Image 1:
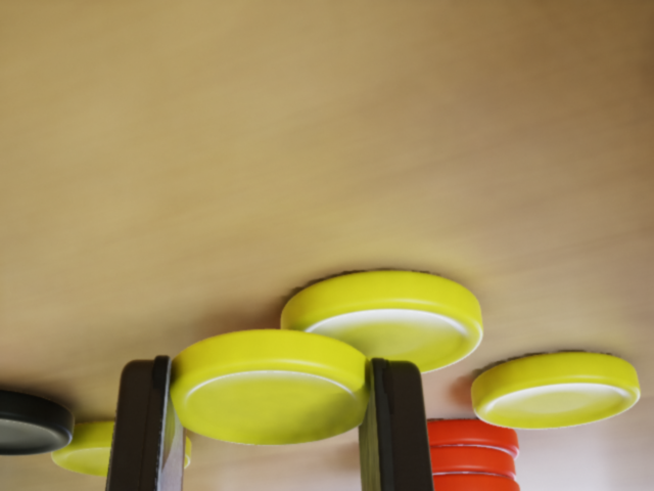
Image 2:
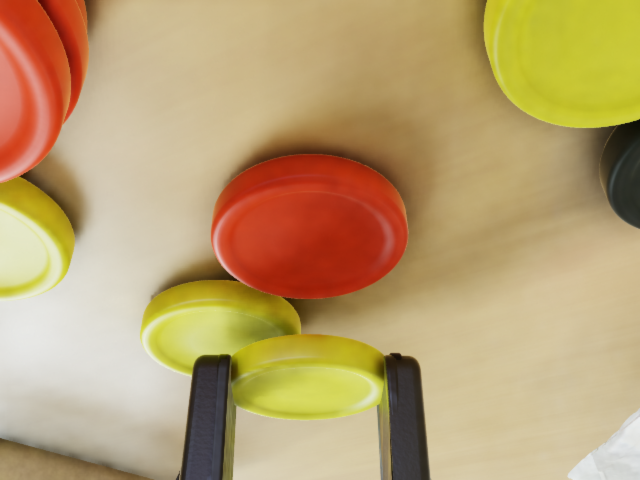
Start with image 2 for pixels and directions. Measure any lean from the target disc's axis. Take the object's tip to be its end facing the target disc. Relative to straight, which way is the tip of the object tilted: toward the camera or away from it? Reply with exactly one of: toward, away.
toward
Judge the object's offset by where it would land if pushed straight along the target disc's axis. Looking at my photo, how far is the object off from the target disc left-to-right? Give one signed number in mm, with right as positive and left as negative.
+17.2 mm
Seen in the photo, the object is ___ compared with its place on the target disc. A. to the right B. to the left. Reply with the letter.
A
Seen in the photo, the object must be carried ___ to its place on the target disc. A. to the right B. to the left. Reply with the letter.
B
